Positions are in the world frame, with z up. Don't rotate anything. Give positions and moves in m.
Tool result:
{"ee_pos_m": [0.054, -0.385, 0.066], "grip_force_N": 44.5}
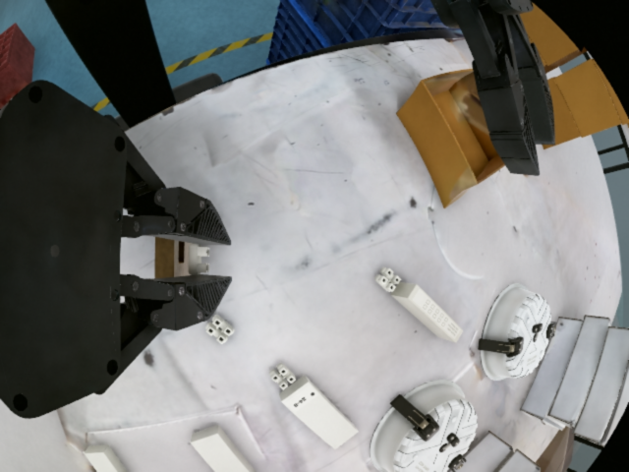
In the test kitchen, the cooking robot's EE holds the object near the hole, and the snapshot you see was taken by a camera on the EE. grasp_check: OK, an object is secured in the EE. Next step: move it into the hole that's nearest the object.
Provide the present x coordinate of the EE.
0.054 m
